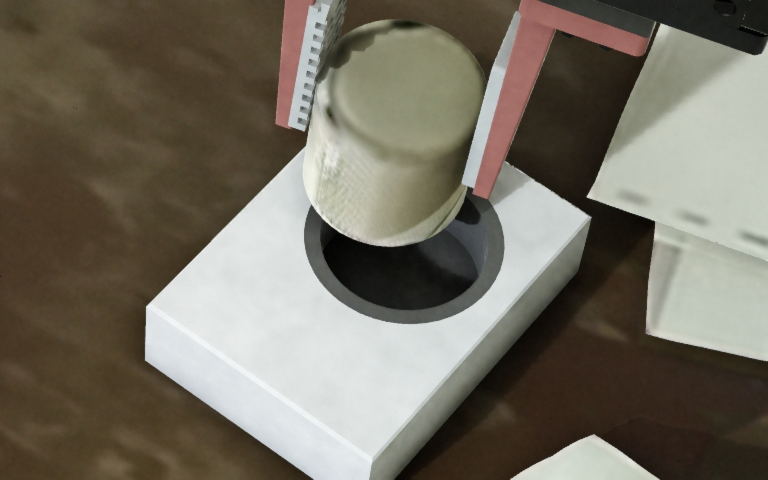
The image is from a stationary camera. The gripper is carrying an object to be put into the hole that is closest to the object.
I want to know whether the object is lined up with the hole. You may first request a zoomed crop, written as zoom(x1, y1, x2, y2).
zoom(200, 0, 570, 370)
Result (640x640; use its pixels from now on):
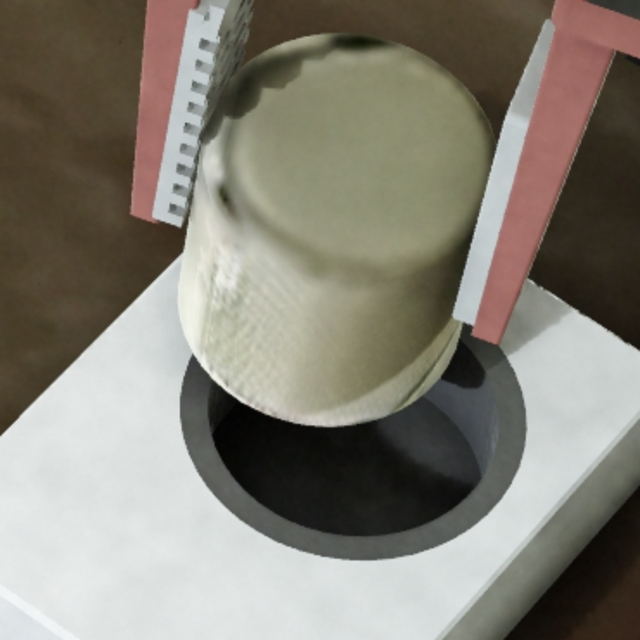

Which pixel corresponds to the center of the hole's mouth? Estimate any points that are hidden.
[353, 413]

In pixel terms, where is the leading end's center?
[318, 310]

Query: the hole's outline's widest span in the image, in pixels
292 px

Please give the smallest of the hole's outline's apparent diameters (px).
239 px

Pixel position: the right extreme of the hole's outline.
[498, 435]

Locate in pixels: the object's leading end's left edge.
[178, 285]

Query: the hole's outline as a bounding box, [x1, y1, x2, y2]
[207, 294, 498, 536]

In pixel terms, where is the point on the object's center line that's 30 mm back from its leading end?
[345, 183]

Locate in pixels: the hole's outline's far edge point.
[371, 296]

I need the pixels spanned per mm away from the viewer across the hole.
6.2

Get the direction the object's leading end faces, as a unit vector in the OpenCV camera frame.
[-0.11, 0.52, 0.85]

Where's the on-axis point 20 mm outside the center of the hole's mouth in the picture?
[367, 326]

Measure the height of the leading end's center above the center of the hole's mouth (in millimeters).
5.6 mm

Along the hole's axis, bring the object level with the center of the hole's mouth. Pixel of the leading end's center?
[315, 334]

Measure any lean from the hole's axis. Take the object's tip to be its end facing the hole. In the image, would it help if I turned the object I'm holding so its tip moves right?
Yes

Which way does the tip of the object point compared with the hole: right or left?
Left

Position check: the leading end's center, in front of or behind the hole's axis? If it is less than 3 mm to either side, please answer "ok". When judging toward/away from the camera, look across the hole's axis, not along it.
behind

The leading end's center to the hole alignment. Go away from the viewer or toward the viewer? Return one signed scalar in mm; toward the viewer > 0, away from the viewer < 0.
11.8

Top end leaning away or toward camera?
toward

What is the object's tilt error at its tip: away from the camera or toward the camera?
The tip is off by 3° away from the camera.
